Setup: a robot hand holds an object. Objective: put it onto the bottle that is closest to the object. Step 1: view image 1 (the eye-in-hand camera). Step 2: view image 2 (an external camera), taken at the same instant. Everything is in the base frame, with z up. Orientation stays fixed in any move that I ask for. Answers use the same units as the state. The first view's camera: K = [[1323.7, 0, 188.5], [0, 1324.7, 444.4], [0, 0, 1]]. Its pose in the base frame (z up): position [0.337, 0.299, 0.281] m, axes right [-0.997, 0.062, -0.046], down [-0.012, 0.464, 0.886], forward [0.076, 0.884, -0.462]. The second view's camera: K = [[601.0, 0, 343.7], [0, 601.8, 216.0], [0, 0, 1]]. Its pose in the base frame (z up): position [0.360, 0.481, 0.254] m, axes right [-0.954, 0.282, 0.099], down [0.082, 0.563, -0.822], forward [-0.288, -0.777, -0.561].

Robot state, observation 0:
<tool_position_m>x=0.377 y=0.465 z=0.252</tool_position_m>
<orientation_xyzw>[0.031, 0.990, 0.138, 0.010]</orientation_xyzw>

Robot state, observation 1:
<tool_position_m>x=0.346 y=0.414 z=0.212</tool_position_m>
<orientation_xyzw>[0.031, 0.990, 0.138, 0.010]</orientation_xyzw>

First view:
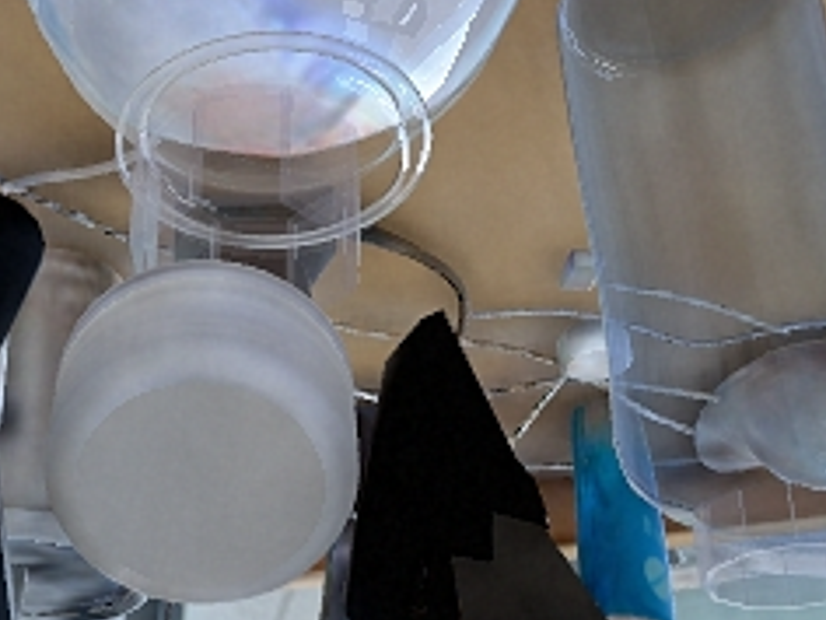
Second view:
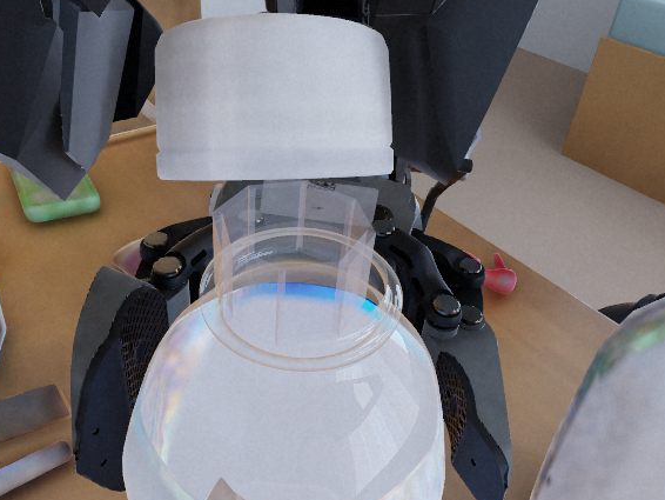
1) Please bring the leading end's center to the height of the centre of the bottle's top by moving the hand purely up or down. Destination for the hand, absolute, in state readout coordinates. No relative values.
x=0.346 y=0.414 z=0.200
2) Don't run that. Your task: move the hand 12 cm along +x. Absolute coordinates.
x=0.466 y=0.414 z=0.212
